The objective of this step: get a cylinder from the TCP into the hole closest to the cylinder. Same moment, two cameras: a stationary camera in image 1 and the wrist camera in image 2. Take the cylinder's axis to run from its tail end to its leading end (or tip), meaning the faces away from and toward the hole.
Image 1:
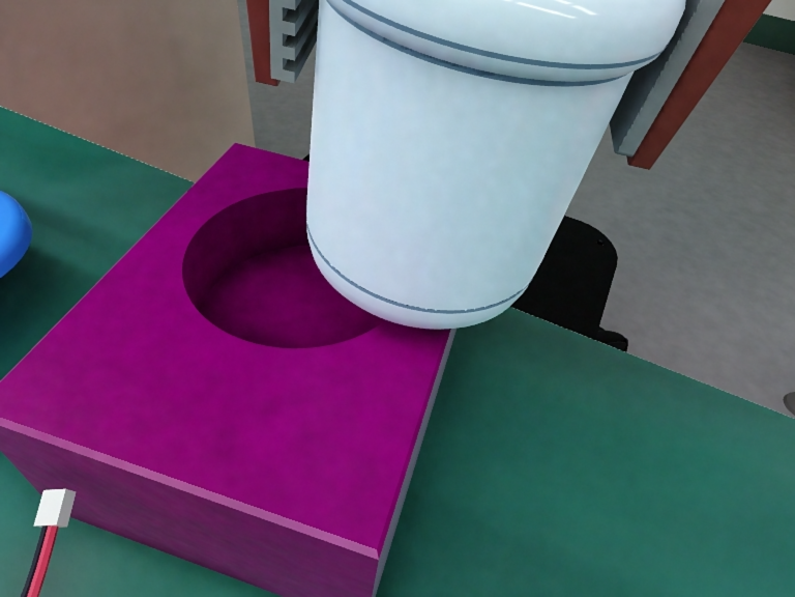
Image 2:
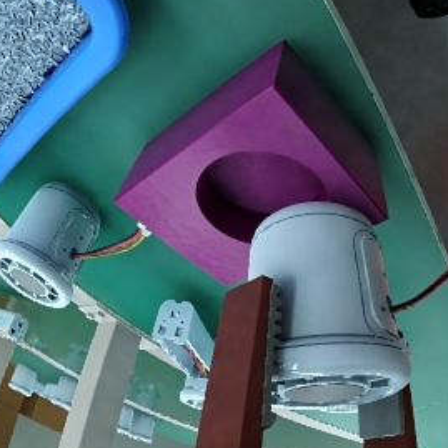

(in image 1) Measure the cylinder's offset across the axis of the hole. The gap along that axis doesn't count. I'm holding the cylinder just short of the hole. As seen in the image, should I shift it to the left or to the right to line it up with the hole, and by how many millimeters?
To the left, 26 mm
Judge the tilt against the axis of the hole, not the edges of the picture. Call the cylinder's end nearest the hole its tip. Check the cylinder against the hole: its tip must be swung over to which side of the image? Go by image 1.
Right
